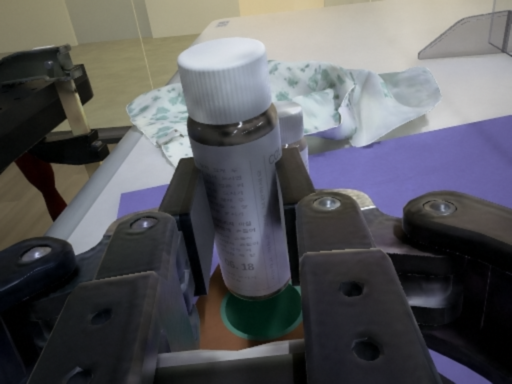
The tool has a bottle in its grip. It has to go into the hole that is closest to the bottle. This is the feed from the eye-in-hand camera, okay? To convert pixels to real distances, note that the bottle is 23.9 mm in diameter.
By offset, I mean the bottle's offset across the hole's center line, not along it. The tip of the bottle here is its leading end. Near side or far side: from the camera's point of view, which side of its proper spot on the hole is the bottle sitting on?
Far side

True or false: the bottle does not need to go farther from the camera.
True

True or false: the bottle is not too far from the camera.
False

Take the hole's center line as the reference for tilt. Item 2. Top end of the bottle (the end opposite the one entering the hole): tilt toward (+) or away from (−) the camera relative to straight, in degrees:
6.0°

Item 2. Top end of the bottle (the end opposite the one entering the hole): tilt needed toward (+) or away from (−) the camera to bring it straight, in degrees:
-6.0°

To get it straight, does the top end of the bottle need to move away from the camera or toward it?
Away
